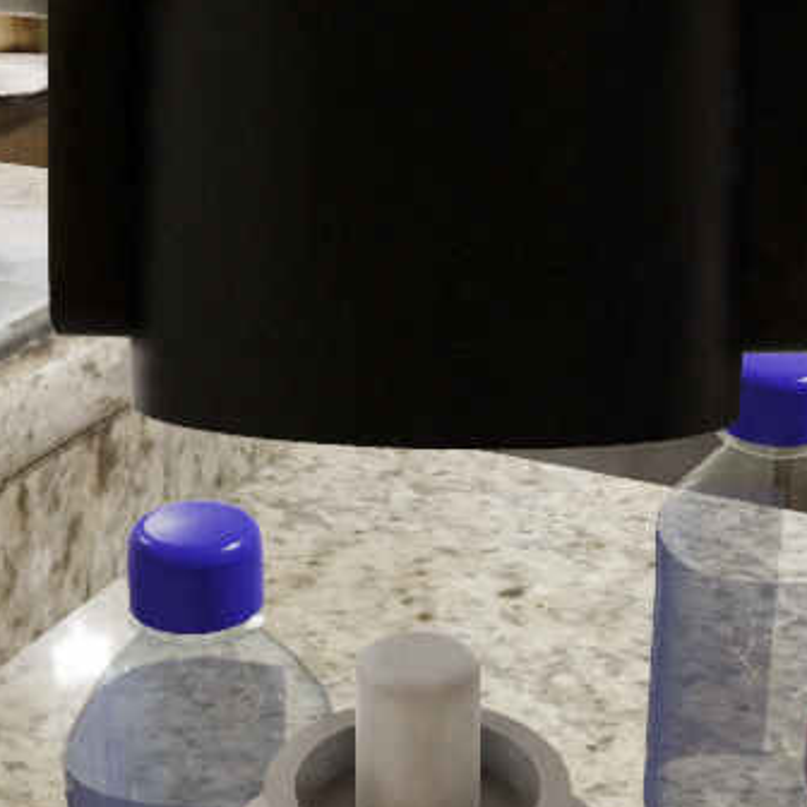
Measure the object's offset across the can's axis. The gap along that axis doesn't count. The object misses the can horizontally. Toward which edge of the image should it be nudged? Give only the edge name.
left
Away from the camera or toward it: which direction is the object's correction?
Away from the camera.
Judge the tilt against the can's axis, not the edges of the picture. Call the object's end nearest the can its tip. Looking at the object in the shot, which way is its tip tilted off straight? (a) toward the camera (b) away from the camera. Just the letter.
a
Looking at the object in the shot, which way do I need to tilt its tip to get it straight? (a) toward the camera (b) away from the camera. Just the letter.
b
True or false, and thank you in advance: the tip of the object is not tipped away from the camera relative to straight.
True
